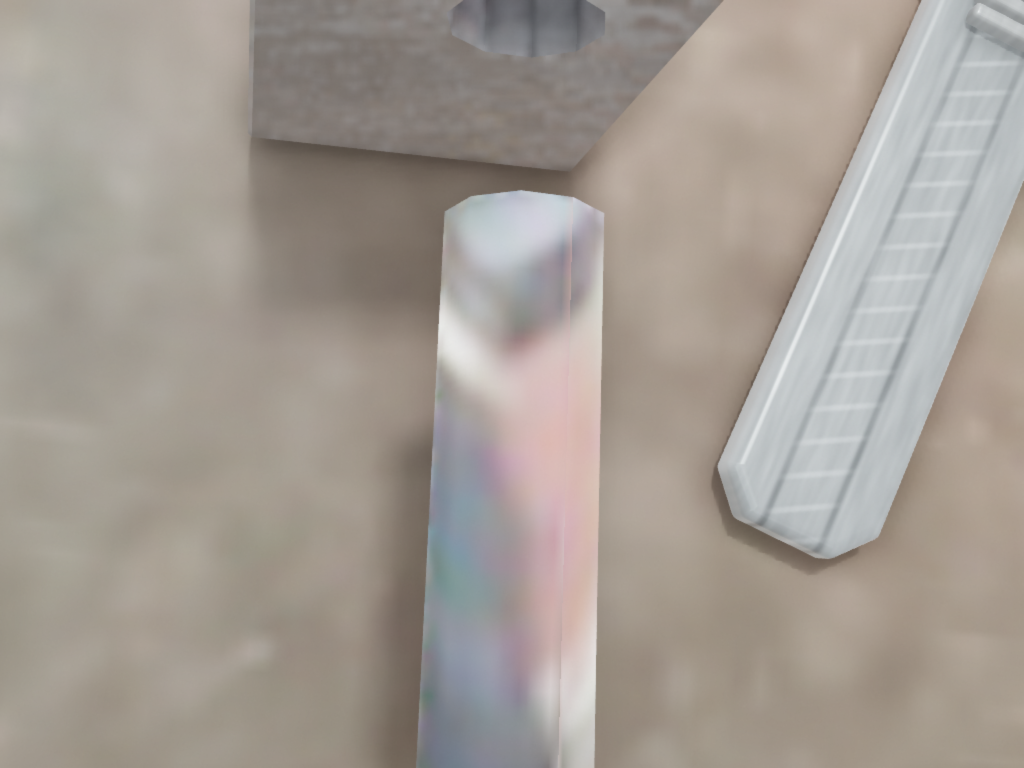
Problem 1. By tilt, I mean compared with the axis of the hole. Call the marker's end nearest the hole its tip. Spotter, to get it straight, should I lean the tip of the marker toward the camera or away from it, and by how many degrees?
Toward the camera, 5°

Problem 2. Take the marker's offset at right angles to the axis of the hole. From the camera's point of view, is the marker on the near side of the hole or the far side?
The near side.

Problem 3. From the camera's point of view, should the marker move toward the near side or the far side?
Toward the far side.
